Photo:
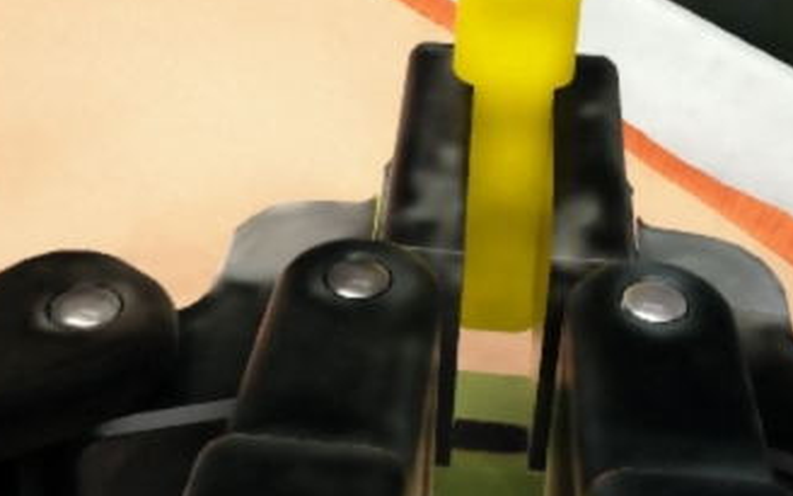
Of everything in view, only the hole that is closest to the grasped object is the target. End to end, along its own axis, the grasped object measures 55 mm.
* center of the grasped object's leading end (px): [492, 315]
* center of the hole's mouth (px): [480, 436]
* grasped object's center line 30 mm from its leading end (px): [512, 74]
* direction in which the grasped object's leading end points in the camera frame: [-0.06, 0.86, 0.51]
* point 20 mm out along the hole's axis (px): [496, 247]
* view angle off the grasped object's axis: 49 deg
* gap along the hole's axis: 13 mm
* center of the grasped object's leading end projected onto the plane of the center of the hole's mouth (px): [481, 435]
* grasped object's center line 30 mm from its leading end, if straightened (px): [517, 32]

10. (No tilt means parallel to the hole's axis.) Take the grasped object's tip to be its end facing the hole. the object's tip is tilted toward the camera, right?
no

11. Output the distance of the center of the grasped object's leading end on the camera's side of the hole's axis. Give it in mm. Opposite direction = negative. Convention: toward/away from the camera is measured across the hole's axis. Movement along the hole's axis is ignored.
0
